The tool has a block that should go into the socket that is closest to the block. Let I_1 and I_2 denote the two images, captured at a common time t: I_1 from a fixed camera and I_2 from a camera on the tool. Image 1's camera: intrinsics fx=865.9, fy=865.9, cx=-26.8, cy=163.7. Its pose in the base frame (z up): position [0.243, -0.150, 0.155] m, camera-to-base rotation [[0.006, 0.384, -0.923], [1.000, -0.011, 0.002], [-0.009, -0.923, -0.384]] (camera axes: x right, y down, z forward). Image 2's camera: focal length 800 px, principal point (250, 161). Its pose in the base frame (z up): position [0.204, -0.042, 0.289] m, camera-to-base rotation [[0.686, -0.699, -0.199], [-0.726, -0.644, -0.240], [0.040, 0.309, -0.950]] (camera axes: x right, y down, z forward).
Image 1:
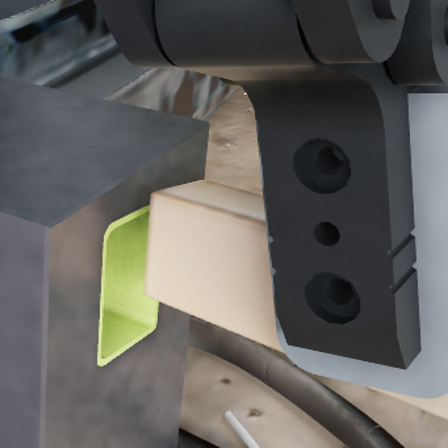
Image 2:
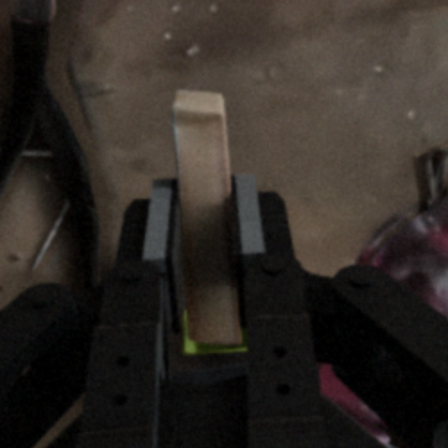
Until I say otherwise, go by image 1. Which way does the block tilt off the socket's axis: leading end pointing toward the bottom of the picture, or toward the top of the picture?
Up
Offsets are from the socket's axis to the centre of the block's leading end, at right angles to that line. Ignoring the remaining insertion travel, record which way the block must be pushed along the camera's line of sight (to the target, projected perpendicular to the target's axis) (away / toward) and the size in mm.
Away, 5.5 mm
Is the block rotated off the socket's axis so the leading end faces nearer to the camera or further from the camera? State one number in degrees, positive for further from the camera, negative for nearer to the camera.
5
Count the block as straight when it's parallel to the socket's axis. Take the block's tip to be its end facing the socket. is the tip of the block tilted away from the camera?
yes
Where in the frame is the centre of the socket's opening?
(132, 282)
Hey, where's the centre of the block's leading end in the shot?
(166, 235)
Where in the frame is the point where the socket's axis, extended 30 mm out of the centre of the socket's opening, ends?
(313, 345)
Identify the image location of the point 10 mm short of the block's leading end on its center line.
(223, 255)
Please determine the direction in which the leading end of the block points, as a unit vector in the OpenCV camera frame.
[-0.72, -0.25, 0.65]
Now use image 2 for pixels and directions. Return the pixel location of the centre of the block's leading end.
(216, 330)
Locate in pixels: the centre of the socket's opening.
(219, 328)
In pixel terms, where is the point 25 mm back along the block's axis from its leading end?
(211, 248)
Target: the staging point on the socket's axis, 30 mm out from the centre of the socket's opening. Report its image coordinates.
(203, 235)
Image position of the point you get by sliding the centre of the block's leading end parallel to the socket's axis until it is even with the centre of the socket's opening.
(219, 347)
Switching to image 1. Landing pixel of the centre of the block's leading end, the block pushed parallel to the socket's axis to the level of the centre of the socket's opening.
(136, 226)
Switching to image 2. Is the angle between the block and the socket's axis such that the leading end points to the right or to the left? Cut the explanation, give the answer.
Left
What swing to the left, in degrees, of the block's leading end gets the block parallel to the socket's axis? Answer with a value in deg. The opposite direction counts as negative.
-6
